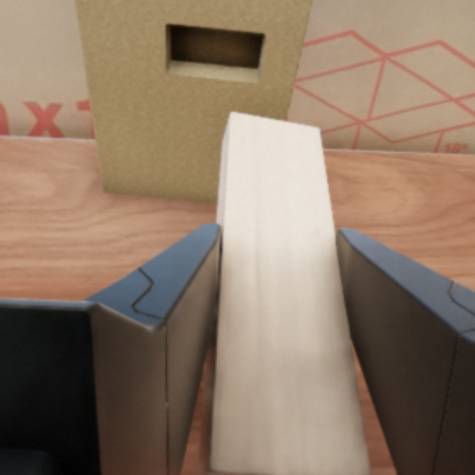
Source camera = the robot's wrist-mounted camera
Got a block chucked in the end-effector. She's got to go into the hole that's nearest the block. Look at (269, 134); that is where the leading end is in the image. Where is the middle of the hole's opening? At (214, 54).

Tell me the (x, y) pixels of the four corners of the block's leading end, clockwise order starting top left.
(230, 110), (320, 126), (305, 156), (221, 141)
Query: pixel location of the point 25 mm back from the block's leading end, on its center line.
(271, 196)
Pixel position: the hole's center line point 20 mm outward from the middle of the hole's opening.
(209, 84)
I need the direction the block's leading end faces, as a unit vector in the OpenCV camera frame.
[0.05, -0.71, 0.70]
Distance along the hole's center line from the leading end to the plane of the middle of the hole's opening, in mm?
28.7 mm
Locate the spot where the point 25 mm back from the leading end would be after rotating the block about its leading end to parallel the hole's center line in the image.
(271, 190)
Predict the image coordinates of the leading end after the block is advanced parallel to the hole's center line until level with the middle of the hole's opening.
(268, 86)
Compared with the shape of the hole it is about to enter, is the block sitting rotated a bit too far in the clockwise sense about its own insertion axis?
Yes
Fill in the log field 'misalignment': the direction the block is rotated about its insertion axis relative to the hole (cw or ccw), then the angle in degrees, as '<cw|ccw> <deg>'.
cw 7
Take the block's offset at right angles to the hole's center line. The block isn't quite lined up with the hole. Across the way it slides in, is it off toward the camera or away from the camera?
away
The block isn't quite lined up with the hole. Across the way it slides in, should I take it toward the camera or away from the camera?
toward
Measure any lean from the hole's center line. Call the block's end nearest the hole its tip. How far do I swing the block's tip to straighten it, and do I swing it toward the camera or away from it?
6°, away from the camera
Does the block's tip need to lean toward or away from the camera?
It needs to lean away from the camera.
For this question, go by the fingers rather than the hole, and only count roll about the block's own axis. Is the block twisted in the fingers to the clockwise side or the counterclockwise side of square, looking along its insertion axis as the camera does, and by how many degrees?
the clockwise side, 12 degrees
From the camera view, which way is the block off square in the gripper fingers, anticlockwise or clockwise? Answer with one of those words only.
clockwise
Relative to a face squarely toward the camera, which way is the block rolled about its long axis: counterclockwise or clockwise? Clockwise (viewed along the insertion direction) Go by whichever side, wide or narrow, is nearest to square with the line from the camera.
Clockwise
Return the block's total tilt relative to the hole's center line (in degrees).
6°
